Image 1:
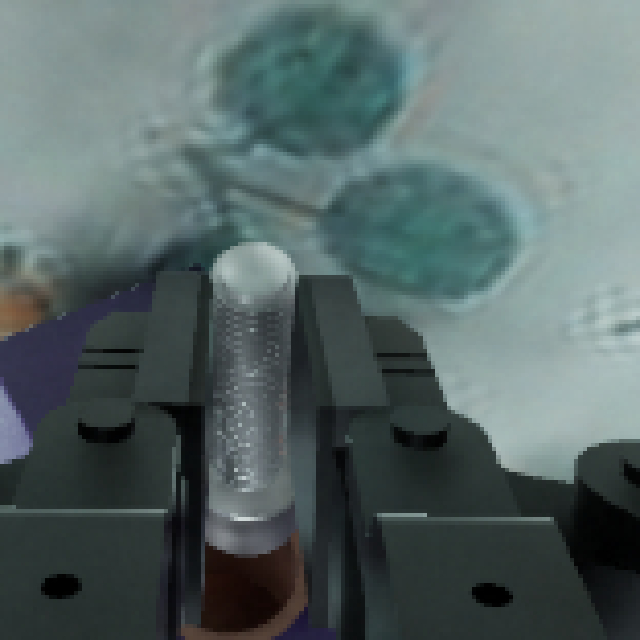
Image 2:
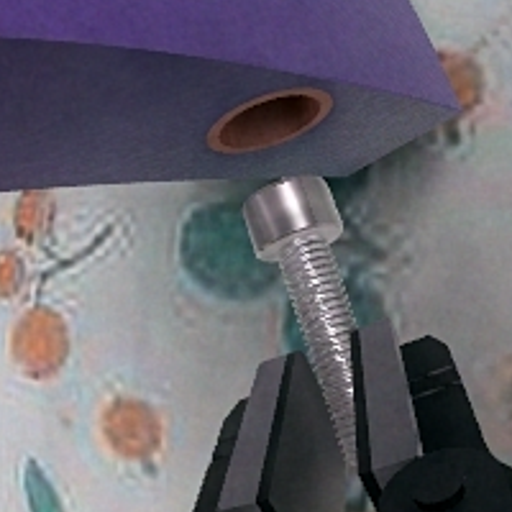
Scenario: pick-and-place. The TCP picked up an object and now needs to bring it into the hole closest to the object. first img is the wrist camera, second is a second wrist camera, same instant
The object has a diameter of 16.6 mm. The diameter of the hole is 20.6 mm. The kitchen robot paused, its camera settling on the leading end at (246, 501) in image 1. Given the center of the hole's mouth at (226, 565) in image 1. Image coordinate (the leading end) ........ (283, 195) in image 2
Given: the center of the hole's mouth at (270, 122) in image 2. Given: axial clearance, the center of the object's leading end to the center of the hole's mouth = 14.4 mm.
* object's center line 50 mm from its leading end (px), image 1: (254, 272)
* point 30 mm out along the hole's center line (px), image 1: (233, 429)
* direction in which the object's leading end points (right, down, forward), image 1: [-0.01, 0.76, 0.65]
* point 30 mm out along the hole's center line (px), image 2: (322, 268)
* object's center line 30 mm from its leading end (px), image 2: (336, 347)
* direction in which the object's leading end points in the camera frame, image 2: [-0.31, -0.93, 0.21]
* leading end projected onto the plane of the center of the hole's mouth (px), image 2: (260, 128)
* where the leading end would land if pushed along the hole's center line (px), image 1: (242, 563)
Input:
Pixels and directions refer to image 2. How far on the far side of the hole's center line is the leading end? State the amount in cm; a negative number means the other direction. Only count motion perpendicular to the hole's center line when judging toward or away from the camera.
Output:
0.08
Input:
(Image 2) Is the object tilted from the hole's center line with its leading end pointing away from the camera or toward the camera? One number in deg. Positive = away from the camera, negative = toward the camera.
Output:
6.5
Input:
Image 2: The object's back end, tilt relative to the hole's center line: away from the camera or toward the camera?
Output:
toward
